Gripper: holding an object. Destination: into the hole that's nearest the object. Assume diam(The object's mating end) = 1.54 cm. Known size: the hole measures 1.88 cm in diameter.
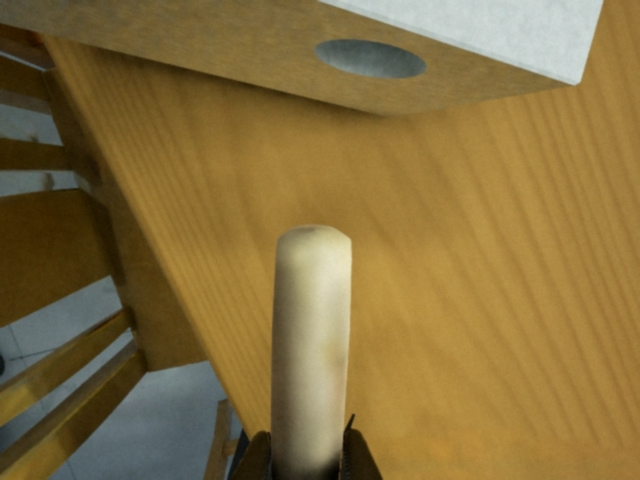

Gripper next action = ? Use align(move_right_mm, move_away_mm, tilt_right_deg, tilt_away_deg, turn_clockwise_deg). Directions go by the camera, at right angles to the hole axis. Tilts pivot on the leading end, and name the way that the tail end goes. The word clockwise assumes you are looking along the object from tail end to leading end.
align(4.2, 0.2, -7, -9, 0)

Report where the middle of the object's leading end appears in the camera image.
(314,230)

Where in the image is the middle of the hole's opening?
(369,61)

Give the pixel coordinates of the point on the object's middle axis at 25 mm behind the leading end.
(310,347)

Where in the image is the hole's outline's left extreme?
(313,51)

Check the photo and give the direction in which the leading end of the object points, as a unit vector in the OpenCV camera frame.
[0.04, -0.94, -0.33]

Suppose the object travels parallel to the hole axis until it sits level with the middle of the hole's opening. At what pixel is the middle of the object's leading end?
(344,56)

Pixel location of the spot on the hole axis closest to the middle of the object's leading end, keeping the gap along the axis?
(337,233)
